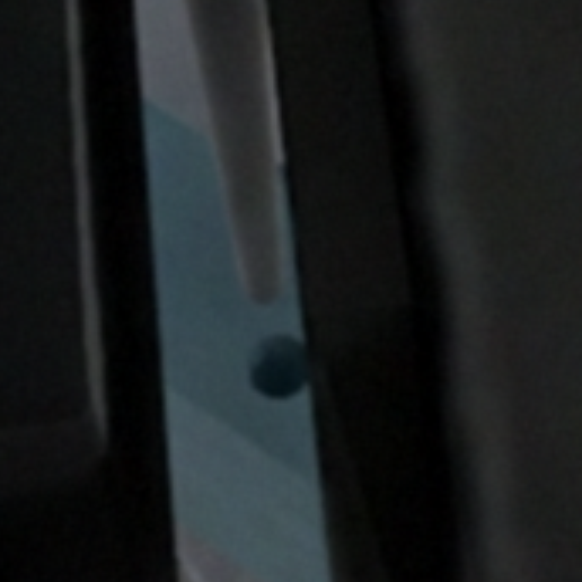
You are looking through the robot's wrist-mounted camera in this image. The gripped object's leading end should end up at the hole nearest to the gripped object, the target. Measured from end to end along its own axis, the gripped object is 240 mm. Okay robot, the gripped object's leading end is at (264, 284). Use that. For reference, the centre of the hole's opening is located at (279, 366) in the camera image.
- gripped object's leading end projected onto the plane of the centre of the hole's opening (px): (274, 367)
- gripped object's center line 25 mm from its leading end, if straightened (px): (248, 162)
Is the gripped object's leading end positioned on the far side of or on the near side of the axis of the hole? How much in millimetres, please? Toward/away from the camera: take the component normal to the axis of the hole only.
0.1 mm to the near side
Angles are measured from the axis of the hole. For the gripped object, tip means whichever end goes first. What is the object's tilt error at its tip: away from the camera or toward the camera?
The tip is off by 13° away from the camera.
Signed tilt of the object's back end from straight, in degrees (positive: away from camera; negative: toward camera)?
-13°
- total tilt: 13°
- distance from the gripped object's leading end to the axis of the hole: 0.5 mm
